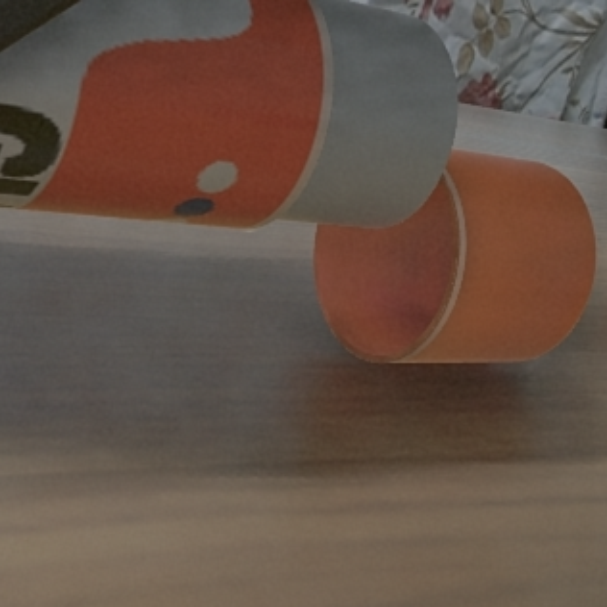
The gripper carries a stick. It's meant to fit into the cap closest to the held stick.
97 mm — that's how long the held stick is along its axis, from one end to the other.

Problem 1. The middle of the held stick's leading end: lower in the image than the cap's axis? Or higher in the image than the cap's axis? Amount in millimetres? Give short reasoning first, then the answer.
Leading end at (384, 122), cap at (380, 252)
Gap along the axis ≈ 6.5 mm
Pushed straight in, it lands at (426, 129)
Its miss has a component of 127.2 px up in the image
Scale that way ≈ 8.46 px/mm
Offset = 127.2 / 8.46 = 15.0 mm
Answer: higher, 15.0 mm
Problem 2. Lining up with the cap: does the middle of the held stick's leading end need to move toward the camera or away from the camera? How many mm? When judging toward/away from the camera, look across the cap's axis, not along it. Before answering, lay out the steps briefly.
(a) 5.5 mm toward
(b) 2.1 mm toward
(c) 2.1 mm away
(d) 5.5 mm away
Leading end at (384, 122), cap at (380, 252)
Gap along the axis ≈ 6.5 mm
Pushed straight in, it lands at (426, 129)
Its miss has a component of 30.1 px toward the camera
Scale that way ≈ 5.52 px/mm
Offset = 30.1 / 5.52 = 5.5 mm
Answer: d
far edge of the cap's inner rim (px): (317, 241)
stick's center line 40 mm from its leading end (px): (67, 71)
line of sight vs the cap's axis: 49°
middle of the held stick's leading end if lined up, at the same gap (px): (339, 249)
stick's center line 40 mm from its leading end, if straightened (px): (66, 74)
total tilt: 0°
